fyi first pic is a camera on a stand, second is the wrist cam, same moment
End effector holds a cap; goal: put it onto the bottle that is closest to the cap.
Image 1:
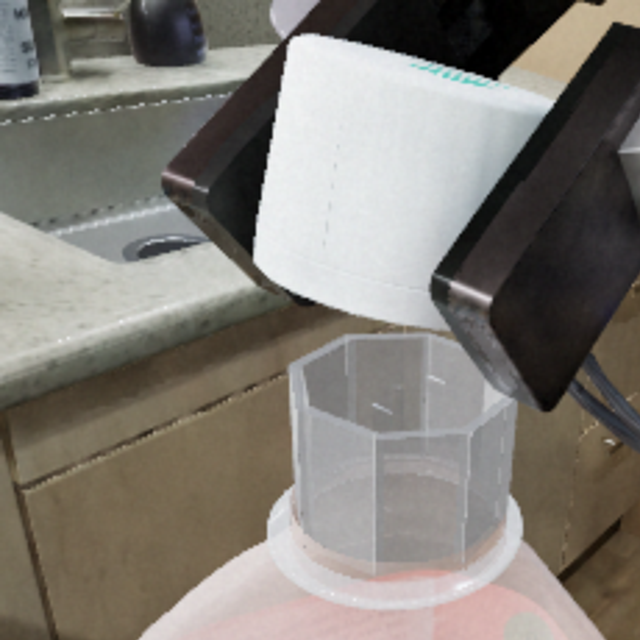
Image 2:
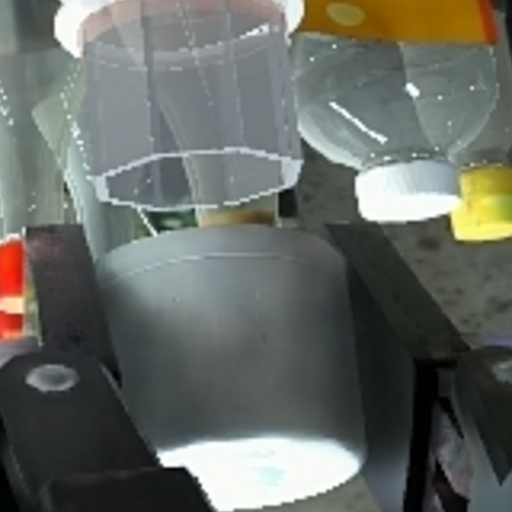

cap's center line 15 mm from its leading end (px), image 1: (430, 153)
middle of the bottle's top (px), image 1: (404, 380)
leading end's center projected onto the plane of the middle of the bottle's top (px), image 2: (198, 181)
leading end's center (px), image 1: (409, 284)
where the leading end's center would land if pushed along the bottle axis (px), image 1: (407, 380)
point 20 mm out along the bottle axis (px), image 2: (213, 342)
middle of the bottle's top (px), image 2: (196, 181)
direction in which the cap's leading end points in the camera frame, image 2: [-0.04, -0.83, 0.55]
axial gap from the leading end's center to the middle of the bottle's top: 13 mm
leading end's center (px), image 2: (208, 282)

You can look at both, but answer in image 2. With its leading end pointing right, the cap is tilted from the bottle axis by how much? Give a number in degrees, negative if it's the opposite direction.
-1

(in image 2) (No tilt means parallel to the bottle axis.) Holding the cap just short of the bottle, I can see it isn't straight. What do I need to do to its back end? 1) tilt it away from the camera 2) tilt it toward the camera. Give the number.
1
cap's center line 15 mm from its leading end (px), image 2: (225, 402)

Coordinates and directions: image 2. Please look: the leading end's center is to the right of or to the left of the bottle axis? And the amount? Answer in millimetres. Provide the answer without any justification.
0 mm
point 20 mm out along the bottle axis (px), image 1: (407, 224)
